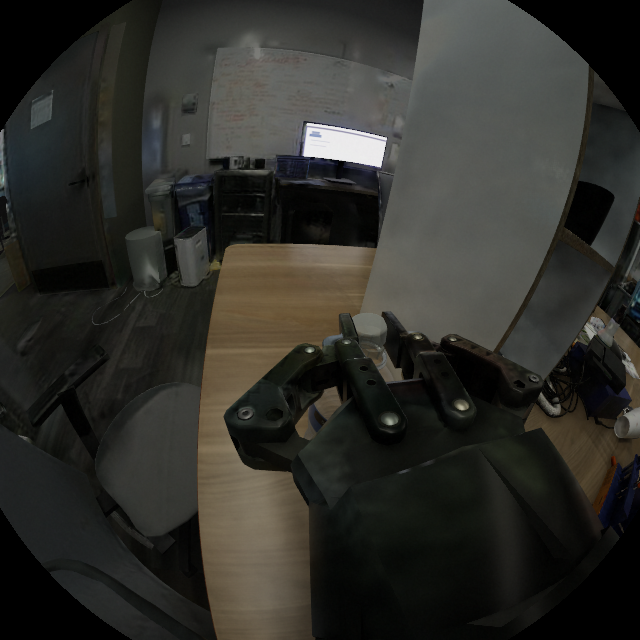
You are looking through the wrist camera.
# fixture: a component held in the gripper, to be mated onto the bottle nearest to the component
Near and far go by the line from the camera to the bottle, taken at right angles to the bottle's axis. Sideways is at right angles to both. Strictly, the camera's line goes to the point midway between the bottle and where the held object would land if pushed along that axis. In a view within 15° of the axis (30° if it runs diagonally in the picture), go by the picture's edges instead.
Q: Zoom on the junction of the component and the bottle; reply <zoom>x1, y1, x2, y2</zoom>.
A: <zoom>330, 290, 430, 390</zoom>
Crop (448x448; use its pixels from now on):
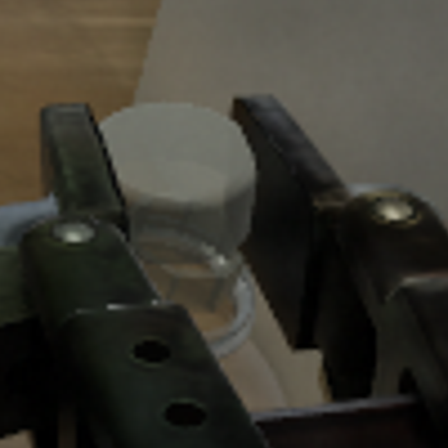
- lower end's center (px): [167, 209]
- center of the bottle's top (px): [186, 233]
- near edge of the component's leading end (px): [148, 263]
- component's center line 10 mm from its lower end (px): [172, 154]
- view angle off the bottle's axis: 51°
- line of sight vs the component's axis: 52°
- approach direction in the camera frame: [-0.14, 0.79, 0.60]
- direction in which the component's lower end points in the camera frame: [0.04, 0.82, 0.57]
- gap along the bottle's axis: 0.0040 m
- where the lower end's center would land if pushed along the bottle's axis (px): [160, 229]
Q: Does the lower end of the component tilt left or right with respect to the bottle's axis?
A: right
